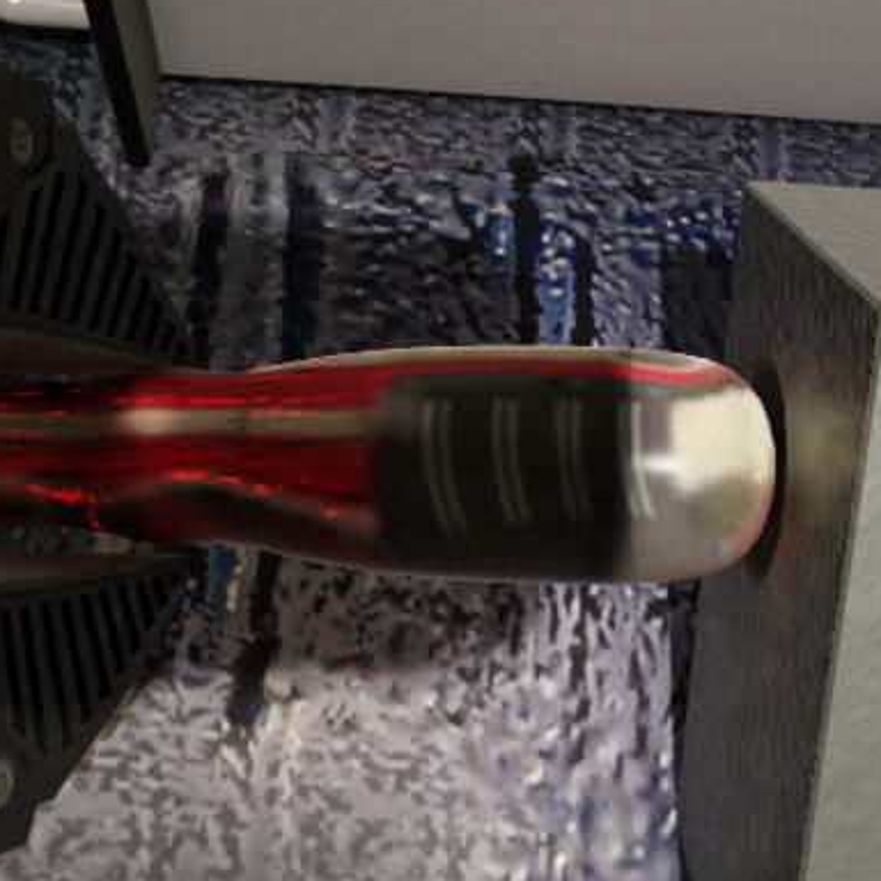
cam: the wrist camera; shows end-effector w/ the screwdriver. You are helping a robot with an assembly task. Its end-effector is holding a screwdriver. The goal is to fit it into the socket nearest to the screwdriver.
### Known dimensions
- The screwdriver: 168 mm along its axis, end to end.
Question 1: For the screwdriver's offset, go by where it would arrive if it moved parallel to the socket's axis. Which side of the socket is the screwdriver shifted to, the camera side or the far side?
The camera side, 13 mm.
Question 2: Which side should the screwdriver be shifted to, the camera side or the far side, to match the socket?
The far side, 13 mm.
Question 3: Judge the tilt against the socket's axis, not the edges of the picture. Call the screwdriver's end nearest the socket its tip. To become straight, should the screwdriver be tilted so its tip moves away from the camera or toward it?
It should be tilted so its tip moves away from the camera.
